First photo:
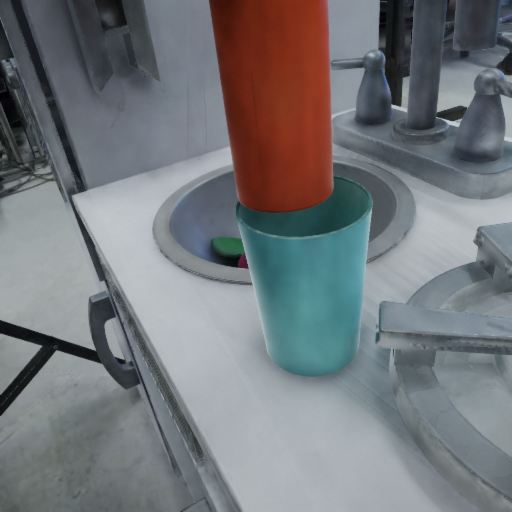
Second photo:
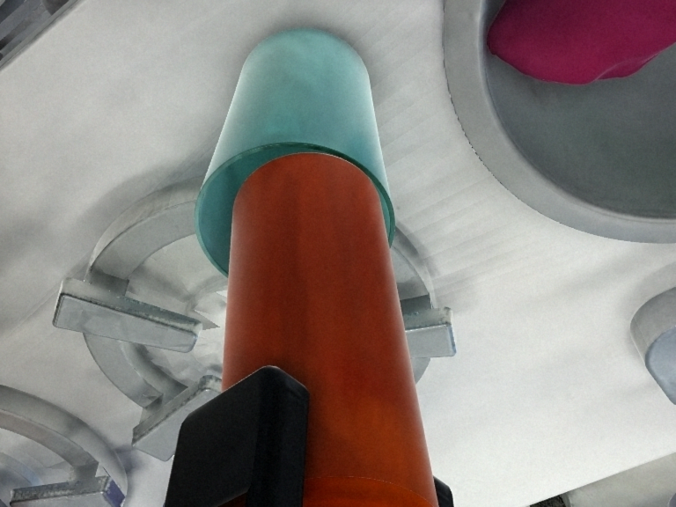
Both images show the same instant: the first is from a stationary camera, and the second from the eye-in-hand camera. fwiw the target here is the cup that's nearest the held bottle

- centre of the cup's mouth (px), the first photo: (302, 202)
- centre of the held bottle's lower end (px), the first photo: (285, 194)
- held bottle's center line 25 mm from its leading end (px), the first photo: (279, 123)
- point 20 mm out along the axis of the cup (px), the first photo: (298, 147)
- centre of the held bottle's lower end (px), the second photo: (307, 212)
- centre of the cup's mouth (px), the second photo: (294, 228)
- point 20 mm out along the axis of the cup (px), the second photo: (290, 286)
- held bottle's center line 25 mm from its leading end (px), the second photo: (311, 286)
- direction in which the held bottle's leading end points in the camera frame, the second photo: [-0.07, -0.64, 0.76]
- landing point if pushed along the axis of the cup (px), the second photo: (307, 207)
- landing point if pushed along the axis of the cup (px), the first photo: (285, 198)
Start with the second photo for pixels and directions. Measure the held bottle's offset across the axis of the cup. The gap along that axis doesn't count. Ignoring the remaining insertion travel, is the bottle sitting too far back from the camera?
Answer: No.
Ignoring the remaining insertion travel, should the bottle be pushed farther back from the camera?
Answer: Yes.
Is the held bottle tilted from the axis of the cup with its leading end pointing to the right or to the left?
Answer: left
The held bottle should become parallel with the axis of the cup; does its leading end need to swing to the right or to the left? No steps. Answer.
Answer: right
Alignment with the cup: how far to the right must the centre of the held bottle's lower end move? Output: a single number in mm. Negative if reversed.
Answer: -2.6
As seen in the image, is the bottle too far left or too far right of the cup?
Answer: Too far right
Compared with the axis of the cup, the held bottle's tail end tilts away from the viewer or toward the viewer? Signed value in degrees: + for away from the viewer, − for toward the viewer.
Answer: -1
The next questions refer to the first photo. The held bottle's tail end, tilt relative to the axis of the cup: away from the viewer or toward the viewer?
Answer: away
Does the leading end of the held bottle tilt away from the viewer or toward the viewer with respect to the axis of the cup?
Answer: toward
